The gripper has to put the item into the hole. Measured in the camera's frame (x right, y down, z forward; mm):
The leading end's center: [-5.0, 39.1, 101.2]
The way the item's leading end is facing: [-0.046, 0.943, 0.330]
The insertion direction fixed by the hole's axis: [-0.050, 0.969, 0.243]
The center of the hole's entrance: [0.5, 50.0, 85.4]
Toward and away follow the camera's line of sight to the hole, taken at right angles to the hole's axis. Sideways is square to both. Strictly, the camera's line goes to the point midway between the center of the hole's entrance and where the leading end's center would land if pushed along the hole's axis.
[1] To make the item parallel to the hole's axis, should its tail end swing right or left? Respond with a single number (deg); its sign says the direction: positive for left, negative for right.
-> 0

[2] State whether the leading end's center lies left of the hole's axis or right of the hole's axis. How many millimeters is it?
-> Left, 6 mm

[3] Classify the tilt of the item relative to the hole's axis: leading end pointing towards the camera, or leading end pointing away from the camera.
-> Away

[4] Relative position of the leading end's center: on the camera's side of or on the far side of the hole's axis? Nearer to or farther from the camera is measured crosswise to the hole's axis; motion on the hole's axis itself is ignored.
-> Far side
